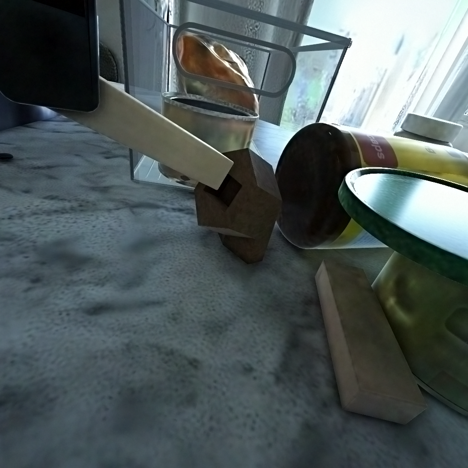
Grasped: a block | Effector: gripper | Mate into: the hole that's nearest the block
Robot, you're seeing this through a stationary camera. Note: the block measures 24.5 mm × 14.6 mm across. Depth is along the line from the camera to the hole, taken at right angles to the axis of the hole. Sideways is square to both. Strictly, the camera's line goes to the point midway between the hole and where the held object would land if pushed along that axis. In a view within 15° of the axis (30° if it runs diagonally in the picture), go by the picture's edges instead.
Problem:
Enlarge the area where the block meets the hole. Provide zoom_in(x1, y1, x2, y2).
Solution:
zoom_in(60, 30, 320, 290)
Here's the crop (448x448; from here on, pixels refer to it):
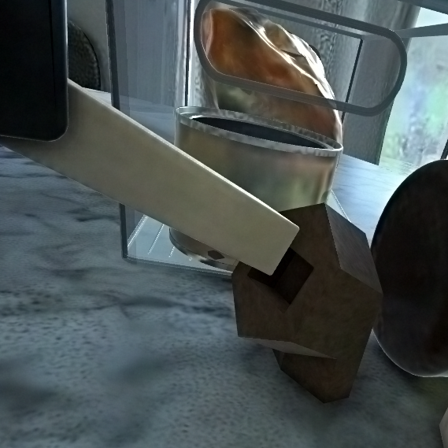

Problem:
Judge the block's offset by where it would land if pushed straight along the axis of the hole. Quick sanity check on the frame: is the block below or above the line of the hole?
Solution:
Above

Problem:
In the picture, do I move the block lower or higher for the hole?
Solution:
Move it lower in the picture.

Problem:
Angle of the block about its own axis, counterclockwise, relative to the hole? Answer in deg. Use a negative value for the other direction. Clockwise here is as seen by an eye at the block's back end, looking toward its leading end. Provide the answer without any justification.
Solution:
1

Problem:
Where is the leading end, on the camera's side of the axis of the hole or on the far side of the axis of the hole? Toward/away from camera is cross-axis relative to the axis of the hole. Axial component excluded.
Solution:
camera's side

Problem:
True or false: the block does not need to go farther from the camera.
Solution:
False

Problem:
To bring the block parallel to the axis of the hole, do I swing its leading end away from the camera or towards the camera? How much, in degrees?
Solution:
0 degrees

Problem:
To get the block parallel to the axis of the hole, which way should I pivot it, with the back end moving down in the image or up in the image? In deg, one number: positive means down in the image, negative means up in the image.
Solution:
-1
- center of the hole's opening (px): (278, 271)
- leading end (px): (265, 235)
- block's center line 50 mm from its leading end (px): (83, 133)
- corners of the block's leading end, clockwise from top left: (258, 199), (301, 228), (272, 276), (234, 242)
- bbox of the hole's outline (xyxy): [246, 233, 314, 314]
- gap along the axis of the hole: 16 mm
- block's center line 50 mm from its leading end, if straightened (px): (84, 130)
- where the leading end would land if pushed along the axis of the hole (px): (303, 258)
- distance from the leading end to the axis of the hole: 11 mm
